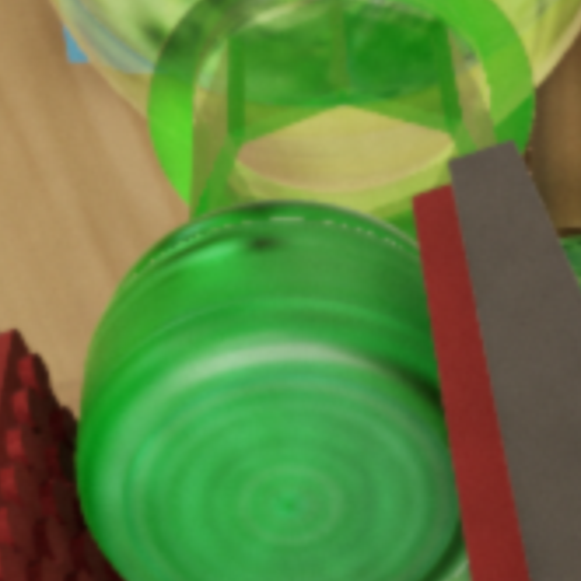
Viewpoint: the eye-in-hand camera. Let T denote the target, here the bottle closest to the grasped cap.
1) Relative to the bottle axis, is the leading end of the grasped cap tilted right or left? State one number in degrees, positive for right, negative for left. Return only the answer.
-1

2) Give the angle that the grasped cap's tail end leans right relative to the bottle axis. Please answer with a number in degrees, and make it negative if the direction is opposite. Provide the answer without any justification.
+1

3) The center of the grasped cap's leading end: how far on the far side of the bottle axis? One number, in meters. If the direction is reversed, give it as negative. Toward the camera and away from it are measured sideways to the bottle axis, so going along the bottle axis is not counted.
+0.0068

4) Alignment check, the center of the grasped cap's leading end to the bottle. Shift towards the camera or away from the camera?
Towards

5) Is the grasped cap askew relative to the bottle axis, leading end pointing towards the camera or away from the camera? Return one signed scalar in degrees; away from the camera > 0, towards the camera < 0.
+5
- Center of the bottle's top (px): x=348, y=219
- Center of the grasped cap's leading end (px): x=282, y=351
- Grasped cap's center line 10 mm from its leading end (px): x=286, y=436
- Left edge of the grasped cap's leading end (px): x=99, y=360
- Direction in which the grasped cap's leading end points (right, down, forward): [0.02, -0.51, 0.86]
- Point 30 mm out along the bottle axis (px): x=370, y=514

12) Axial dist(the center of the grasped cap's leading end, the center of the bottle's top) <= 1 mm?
No
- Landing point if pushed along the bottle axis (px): x=280, y=288
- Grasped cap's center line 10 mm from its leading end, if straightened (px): x=284, y=446
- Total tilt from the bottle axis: 6 deg
